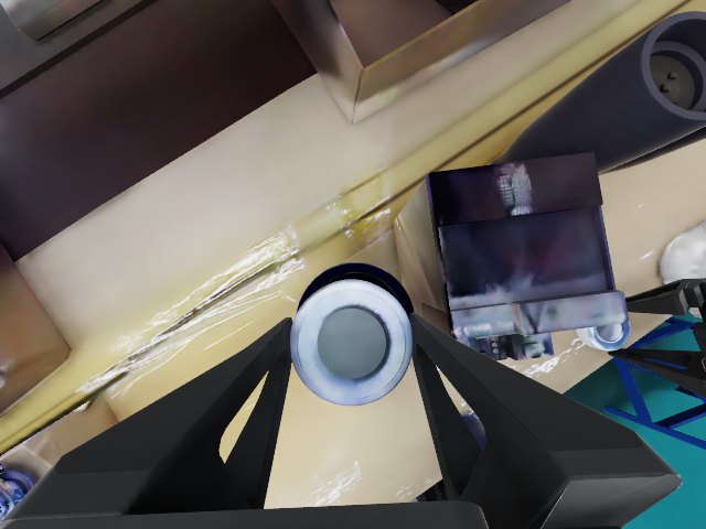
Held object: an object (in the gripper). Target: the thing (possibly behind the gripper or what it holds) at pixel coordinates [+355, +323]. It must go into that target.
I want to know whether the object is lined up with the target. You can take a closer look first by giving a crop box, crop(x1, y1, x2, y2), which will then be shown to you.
crop(220, 230, 430, 440)
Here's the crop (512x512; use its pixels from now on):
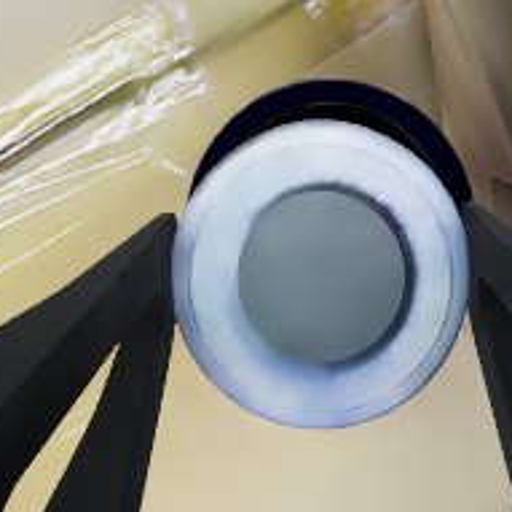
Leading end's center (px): [320, 255]
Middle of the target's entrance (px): [330, 226]
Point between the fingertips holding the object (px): [319, 231]
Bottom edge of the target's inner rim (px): [330, 352]
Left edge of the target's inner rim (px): [207, 226]
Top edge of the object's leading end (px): [320, 119]
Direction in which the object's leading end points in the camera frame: [-0.02, 0.04, 1.00]
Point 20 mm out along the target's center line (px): [331, 247]
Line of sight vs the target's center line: 12°
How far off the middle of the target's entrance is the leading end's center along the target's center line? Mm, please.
Unclear when looking along the axis: about 14 to 29 mm. A look from the side would settle it.
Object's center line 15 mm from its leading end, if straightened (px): [319, 277]
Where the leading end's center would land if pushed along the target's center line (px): [320, 237]
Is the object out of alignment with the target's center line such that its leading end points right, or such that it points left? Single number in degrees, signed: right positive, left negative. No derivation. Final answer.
-1
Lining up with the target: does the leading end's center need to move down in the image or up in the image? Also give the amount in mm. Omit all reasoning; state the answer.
Up, 2.7 mm
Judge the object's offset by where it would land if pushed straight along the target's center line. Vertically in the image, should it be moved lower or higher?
Higher
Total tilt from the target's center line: 1°
